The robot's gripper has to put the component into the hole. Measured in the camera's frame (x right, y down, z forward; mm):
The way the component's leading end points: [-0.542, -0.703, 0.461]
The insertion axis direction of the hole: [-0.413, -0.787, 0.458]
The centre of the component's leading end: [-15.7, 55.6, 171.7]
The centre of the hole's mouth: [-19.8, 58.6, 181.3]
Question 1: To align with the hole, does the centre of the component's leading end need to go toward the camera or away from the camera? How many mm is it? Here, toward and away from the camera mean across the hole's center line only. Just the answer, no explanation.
10 mm away
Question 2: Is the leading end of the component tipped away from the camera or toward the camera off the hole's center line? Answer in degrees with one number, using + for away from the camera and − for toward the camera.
3
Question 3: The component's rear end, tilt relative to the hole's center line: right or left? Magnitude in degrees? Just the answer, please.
8° right
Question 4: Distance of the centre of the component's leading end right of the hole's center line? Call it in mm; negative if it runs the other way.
3
